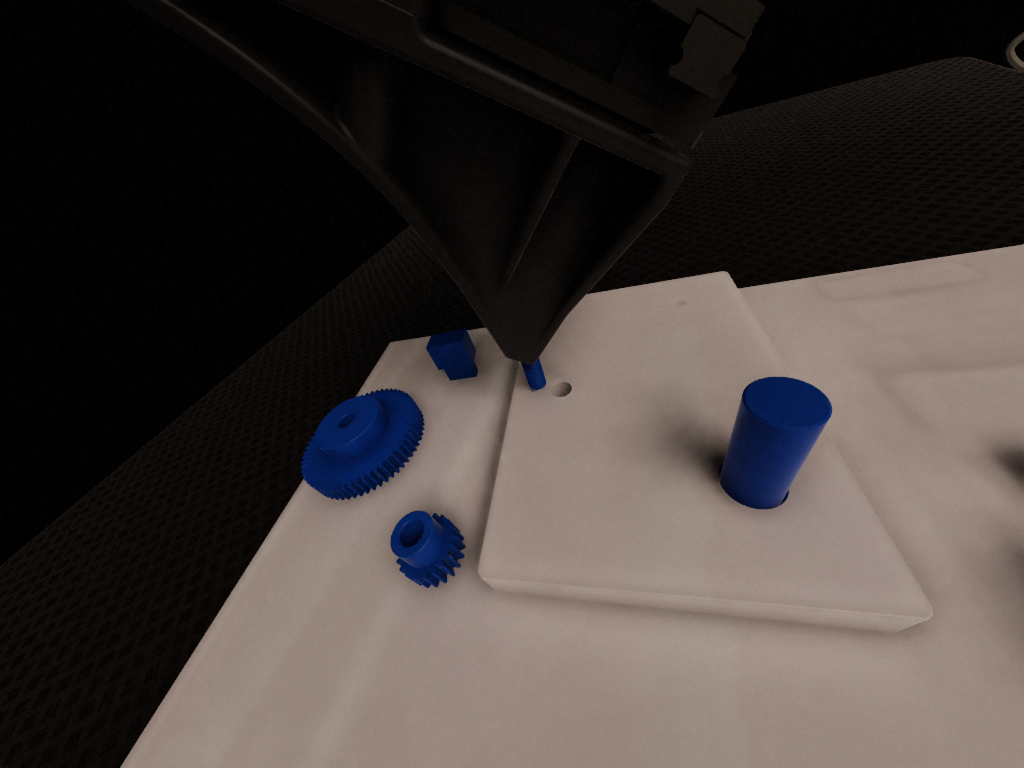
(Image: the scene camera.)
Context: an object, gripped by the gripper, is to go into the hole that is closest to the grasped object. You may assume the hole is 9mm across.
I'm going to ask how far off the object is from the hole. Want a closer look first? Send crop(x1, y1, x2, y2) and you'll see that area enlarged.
crop(480, 340, 590, 450)
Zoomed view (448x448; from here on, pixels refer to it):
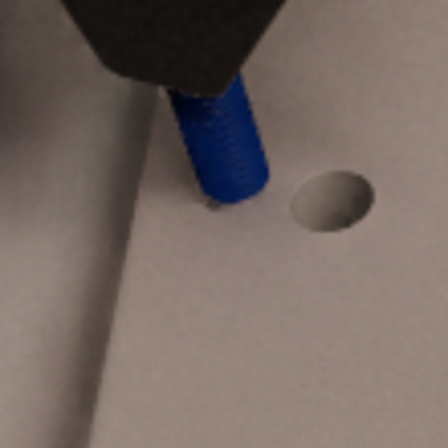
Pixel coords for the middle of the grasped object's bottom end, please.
(234, 179)
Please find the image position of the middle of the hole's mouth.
(330, 199)
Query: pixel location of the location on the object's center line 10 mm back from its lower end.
(214, 113)
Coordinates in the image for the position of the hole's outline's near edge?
(340, 228)
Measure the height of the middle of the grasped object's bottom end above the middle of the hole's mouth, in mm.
1.6 mm
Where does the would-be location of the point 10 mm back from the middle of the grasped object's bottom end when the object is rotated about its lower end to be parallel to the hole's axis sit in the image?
(213, 114)
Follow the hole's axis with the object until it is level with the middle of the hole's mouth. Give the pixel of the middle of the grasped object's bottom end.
(238, 189)
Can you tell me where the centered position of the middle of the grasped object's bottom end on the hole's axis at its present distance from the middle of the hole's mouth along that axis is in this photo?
(328, 189)
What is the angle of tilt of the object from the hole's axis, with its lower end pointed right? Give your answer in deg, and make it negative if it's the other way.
0
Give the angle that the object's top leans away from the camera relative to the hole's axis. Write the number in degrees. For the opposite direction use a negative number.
0
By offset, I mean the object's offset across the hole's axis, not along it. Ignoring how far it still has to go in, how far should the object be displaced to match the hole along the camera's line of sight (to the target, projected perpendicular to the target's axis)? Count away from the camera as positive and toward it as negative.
-5.6 mm
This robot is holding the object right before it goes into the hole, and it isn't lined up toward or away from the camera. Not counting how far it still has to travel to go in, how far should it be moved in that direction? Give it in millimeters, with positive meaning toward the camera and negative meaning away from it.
+5.6 mm
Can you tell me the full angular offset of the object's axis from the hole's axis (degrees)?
0°
